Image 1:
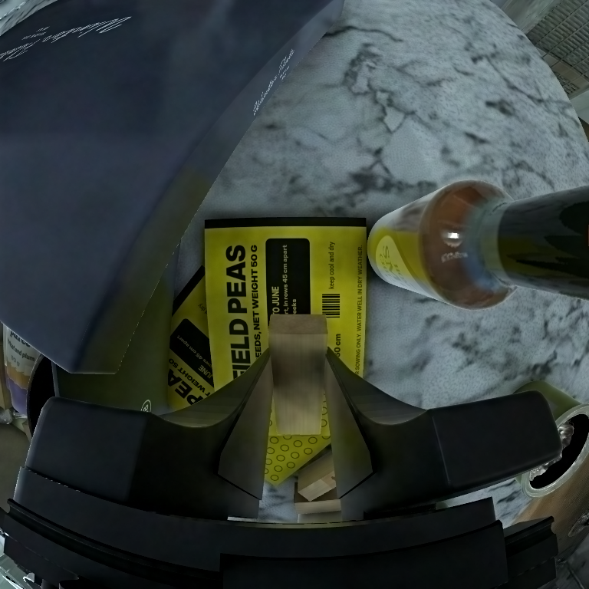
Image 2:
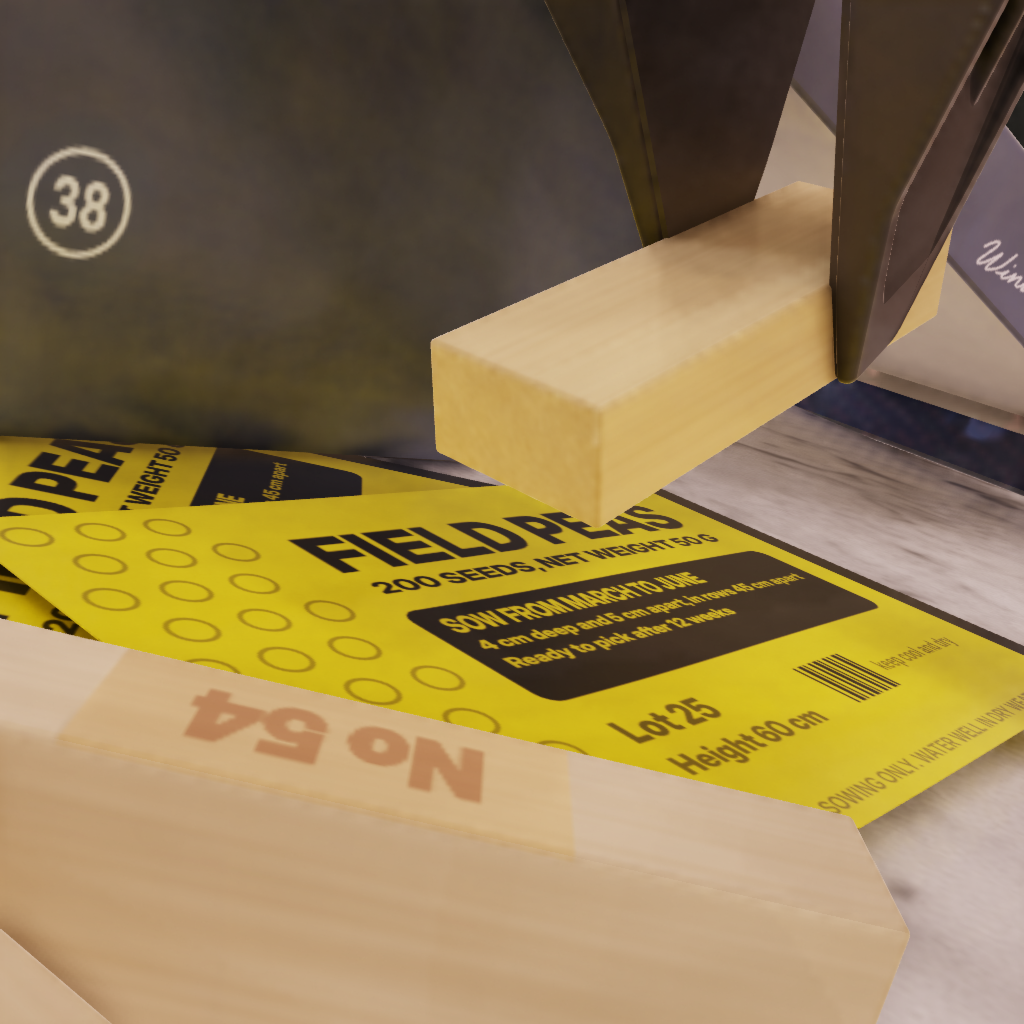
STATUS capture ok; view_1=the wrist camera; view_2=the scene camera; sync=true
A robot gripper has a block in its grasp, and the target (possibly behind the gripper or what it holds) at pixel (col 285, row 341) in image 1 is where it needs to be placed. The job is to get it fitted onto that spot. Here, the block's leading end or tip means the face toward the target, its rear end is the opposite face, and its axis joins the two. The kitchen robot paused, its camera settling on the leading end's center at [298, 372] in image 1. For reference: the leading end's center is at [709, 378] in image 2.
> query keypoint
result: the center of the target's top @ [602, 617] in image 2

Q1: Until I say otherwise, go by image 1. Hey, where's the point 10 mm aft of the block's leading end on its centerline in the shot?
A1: [298, 386]

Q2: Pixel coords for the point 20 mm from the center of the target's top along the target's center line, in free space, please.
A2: [283, 350]

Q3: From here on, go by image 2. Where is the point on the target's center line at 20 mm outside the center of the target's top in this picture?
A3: [639, 489]

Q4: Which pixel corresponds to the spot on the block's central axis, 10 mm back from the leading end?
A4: [715, 307]

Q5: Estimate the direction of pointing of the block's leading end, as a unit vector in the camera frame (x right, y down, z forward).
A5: [0.01, 0.84, 0.54]

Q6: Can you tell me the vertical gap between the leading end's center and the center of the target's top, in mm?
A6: 39.1

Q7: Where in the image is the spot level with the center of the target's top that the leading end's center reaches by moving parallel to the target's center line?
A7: [629, 649]

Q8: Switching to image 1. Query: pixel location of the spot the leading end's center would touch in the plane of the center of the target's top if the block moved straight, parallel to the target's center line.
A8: [299, 350]

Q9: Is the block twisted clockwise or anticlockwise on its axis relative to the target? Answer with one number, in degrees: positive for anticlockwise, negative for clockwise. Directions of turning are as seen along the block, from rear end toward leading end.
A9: -1

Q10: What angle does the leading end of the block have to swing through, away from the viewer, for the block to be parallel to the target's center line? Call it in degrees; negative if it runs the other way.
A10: 22

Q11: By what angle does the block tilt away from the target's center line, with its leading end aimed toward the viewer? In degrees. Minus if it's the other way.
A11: 22

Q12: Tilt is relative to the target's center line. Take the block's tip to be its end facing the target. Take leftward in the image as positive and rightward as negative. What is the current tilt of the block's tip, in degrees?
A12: 3°

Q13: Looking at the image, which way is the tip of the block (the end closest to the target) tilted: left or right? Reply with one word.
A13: left

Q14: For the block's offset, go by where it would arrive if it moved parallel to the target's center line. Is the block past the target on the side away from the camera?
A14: Yes

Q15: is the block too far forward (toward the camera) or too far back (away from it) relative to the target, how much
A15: too far back, 4.6 mm

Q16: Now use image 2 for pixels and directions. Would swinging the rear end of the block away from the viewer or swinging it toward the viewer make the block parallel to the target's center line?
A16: away

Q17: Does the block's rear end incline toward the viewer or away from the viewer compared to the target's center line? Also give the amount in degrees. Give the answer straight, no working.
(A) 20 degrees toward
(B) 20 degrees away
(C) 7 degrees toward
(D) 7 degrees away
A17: A
